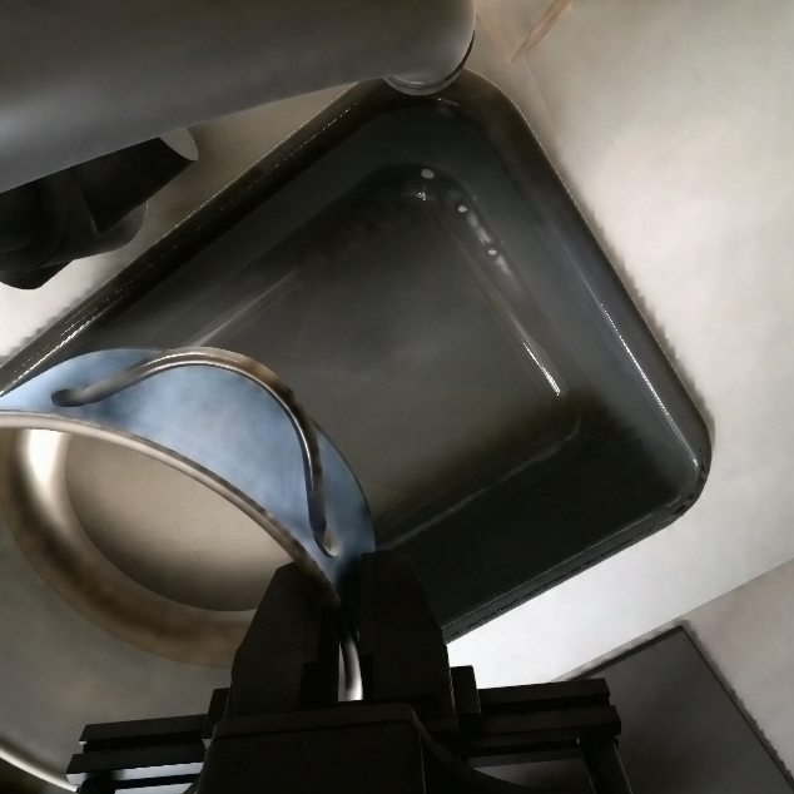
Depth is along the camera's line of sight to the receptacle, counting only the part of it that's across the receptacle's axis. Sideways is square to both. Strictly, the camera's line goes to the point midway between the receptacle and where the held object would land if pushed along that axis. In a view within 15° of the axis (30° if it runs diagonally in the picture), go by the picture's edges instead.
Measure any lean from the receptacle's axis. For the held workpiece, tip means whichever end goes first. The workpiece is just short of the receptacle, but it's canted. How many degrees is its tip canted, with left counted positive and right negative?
-1.5°

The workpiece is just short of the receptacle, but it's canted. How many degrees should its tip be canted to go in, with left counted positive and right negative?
+1.5°

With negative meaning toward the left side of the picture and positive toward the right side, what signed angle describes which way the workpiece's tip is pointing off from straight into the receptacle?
+1.5°

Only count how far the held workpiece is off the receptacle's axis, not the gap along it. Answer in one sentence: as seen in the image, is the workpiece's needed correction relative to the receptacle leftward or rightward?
Its needed correction is rightward.

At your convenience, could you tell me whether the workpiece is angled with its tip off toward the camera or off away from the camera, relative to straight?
Toward

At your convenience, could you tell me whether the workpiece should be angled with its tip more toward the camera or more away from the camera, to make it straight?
Away
